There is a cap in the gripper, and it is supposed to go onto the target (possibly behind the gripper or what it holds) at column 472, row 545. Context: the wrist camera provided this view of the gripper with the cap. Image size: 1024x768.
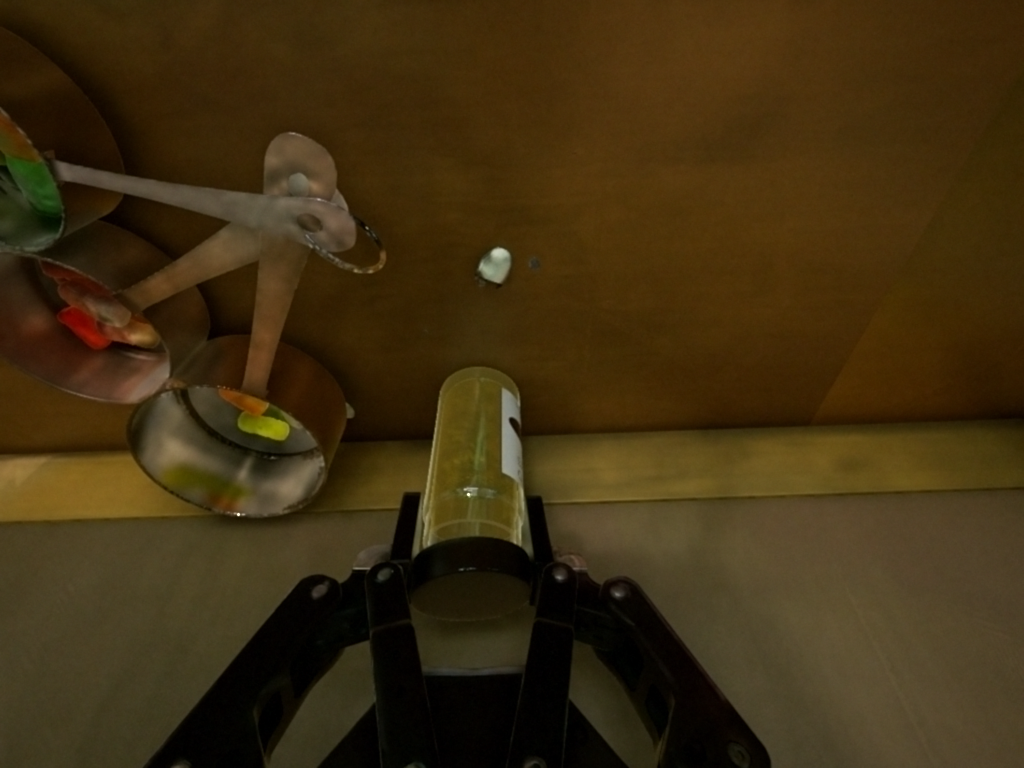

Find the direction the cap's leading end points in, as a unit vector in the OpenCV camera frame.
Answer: [-0.08, -0.68, 0.73]

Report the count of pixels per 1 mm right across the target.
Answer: 2.6

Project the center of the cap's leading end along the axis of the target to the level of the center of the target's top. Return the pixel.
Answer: x=472, y=542

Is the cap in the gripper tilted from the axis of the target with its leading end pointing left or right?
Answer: Left

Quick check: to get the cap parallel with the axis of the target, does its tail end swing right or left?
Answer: Left

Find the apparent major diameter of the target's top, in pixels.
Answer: 99

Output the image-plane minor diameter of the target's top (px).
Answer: 50

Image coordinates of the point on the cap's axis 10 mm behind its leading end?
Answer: x=471, y=592

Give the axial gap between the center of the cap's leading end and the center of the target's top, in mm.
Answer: 9.2

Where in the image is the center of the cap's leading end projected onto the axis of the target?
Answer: x=471, y=568

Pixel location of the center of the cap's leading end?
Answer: x=471, y=565

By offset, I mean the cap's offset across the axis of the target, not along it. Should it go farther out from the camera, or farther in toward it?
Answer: Farther out from the camera, 2.2 mm.

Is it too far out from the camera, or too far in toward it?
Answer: Too far in toward the camera, 2.2 mm.

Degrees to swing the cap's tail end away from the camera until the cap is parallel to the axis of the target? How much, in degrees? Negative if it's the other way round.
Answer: -1.2

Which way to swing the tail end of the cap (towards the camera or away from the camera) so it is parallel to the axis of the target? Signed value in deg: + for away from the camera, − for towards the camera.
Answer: -1.2

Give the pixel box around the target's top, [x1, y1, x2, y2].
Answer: [422, 518, 521, 568]
